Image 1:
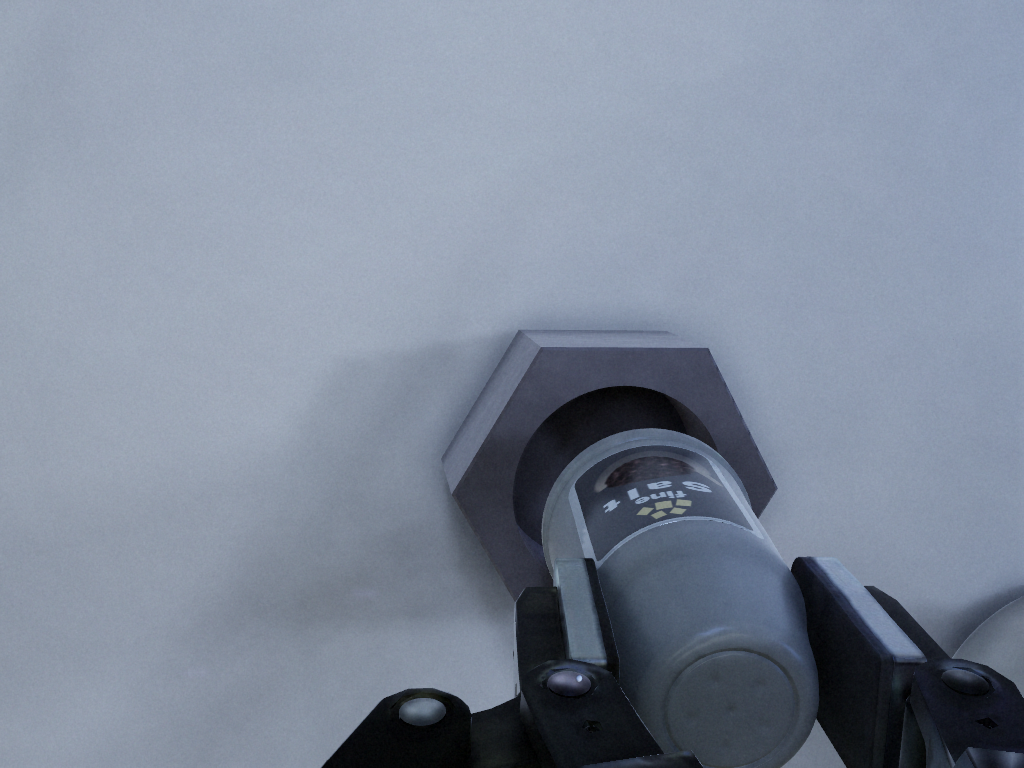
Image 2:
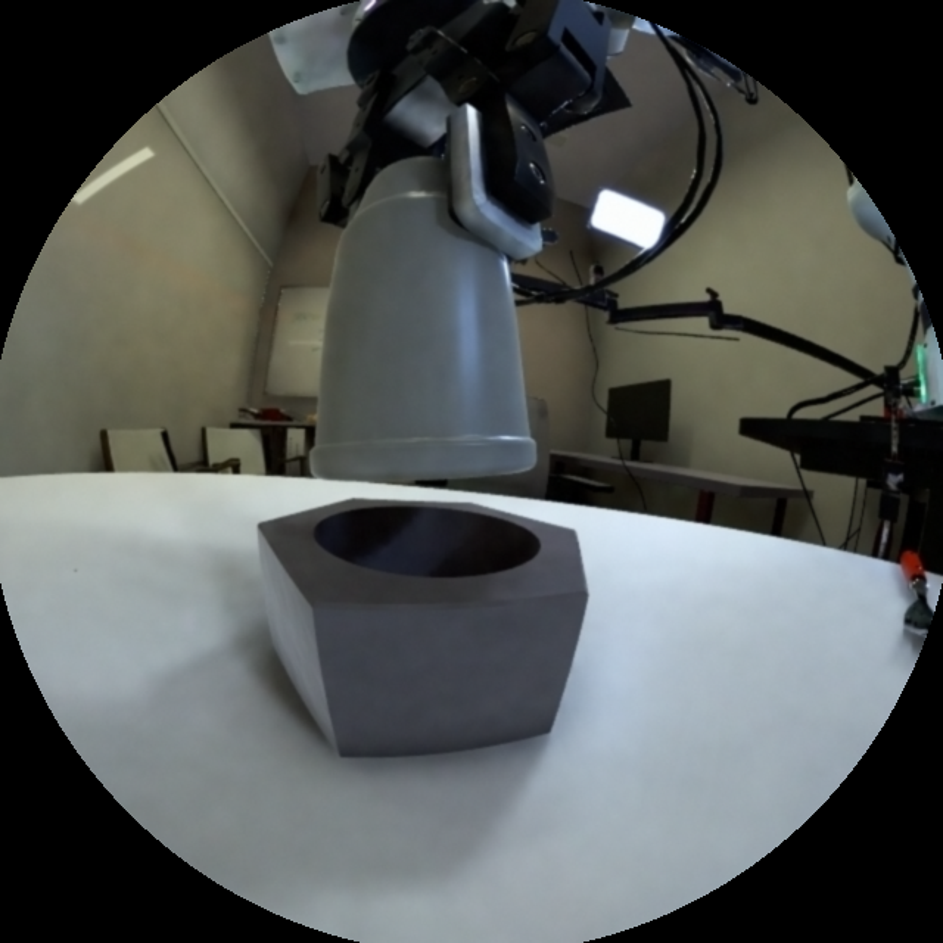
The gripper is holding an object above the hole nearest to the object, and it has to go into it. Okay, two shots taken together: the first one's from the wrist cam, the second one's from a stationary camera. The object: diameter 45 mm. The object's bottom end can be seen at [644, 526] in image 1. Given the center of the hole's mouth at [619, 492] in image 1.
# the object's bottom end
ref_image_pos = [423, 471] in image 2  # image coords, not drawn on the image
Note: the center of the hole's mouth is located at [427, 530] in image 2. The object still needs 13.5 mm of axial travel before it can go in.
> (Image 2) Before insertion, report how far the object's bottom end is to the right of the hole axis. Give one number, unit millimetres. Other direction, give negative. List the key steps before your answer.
Leading end at [423, 471], hole at [427, 530]
Gap along the axis ≈ 13.5 mm
Pushed straight in, it lands at [420, 535]
Its miss has a component of 7.1 px to the left
Scale that way ≈ 4.64 px/mm
Offset = 7.1 / 4.64 = 1.5 mm
So: -1.5
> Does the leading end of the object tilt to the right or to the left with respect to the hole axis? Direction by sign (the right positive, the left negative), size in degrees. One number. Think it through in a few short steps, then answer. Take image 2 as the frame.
Leading end at [423, 471]
50 mm back along its center line: [421, 251]
If it were straight, that would be at [446, 246]
The difference has a component of 24.7 px to the left
At about 4.44 px/mm, that's 24.7 / 4.44 = 5.6 mm
Its tail end leans asin(5.6 / 50) = 6° that way, so its leading end points to the right
So: 6
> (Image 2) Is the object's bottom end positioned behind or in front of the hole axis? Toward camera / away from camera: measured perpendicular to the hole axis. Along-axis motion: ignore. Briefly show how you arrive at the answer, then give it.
Image 2: leading end at [423, 471], hole at [427, 530]
Image 1: leading end at [644, 526], hole at [619, 492]
Let g be the gap along the axis, d the offset away from image 2's camera, and s the offset to the right in image 2
s ≈ -1.5 mm
In image 2 it looks 11.9 mm out along the axis: 0.96 g + 0.28 d = 11.9
In image 1 it looks 9.0 mm out along the axis: 0.38 g - 0.91 d - 0.15 s = 9.0
Solving: g = 13.6 mm, d = -4.0 mm
So: In front
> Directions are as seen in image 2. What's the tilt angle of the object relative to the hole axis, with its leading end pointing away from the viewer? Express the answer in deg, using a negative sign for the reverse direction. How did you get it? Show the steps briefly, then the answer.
Leading end at [423, 471]
50 mm back along its center line: [421, 251]
If it were straight, that would be at [446, 246]
The difference has a component of 5.6 px away from the viewer
At about 2.18 px/mm, that's 5.6 / 2.18 = 2.6 mm
Its tail end leans asin(2.6 / 50) = 3° that way, so its leading end points toward the viewer
So: -3
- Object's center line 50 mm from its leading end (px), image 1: [696, 639]
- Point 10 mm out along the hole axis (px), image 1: [631, 505]
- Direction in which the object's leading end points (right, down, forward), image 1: [-0.04, -0.23, 0.97]
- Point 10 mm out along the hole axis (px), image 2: [430, 486]
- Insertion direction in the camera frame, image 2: [-0.08, 0.99, 0.10]
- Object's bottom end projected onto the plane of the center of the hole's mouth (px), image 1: [628, 507]
